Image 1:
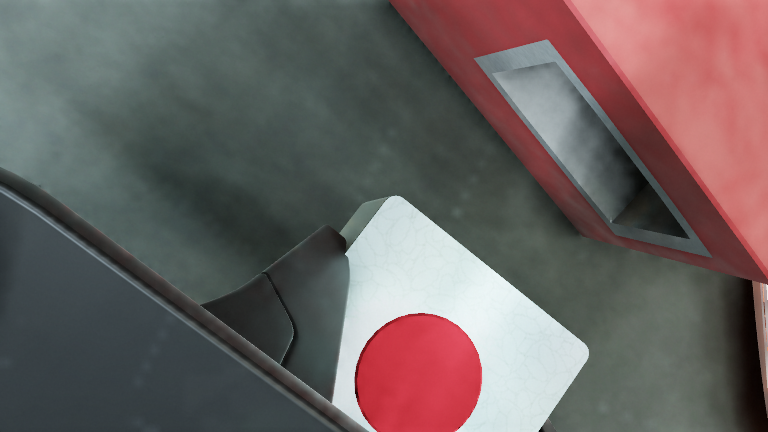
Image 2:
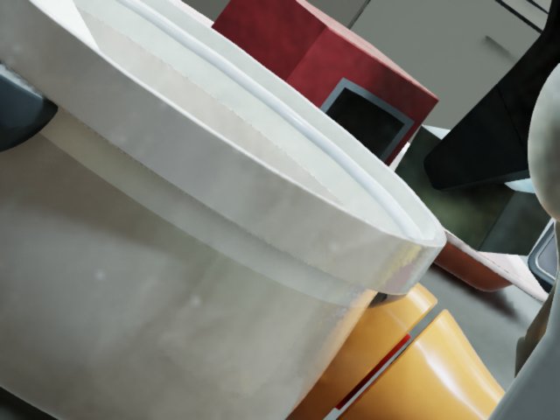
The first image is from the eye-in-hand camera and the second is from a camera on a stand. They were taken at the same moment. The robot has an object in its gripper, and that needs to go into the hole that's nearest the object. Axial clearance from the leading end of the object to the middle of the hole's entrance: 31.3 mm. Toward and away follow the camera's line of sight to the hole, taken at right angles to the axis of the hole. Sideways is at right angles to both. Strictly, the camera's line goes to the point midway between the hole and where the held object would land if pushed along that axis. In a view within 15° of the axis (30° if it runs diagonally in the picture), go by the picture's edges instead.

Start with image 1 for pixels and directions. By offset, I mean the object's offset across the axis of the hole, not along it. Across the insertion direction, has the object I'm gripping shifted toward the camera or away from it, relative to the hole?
It has shifted toward the camera.

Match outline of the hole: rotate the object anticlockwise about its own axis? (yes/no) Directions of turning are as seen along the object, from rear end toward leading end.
no

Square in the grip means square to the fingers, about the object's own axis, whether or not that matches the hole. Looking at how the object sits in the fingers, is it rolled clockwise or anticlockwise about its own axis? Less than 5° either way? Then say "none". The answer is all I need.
anticlockwise

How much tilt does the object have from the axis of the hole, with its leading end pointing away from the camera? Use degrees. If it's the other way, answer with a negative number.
0

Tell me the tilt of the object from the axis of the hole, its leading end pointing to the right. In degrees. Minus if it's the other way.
-8

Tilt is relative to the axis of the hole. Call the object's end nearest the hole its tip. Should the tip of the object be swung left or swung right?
It should be swung right.

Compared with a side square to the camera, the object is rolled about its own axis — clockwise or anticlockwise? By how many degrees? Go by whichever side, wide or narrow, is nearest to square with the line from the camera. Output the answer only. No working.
17° clockwise

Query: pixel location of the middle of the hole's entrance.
(586, 152)

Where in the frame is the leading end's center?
(472, 268)

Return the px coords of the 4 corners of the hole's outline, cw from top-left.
(490, 73), (556, 61), (692, 239), (609, 222)

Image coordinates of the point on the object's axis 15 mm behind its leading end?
(415, 345)

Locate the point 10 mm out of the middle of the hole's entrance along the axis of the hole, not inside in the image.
(549, 191)

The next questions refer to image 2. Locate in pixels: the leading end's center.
(430, 159)

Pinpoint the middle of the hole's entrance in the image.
(353, 135)

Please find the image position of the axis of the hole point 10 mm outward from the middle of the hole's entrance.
(373, 152)

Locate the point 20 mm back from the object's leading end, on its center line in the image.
(479, 193)

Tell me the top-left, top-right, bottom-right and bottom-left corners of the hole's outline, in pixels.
(345, 86), (405, 123), (361, 181), (299, 147)

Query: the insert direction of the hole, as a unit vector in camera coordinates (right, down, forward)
[-0.62, -0.55, 0.56]

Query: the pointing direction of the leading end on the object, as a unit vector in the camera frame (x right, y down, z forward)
[-0.71, -0.54, 0.46]

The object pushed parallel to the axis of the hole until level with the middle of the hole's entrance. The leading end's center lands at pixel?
(365, 105)

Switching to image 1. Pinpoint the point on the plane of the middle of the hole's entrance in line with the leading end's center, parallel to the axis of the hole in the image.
(604, 132)

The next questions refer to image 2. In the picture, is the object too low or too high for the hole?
It's too high in the picture.

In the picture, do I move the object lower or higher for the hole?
Move it lower in the picture.

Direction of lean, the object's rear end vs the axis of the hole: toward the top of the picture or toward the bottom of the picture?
up

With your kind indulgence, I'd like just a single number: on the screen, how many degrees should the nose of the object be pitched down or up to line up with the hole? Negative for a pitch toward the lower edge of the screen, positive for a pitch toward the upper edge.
+4°

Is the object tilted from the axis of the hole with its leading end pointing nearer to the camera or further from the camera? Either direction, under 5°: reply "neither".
nearer
